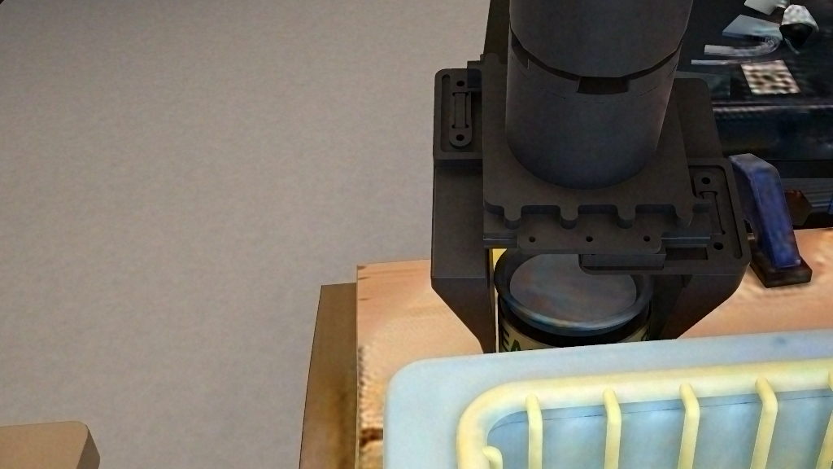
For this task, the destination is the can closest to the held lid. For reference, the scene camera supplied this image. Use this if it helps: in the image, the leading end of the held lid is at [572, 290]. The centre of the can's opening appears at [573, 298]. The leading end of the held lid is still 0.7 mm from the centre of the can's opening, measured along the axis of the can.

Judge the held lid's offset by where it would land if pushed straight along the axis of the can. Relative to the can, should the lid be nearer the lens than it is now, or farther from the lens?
Nearer
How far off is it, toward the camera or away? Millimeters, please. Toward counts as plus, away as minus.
-4.2 mm
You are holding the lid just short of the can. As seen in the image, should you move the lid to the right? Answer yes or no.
Yes
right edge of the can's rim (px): [649, 302]
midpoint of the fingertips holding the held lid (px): [567, 357]
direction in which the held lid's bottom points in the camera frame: [0.05, 0.81, 0.58]
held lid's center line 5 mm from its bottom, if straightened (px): [572, 281]
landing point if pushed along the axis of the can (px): [572, 292]
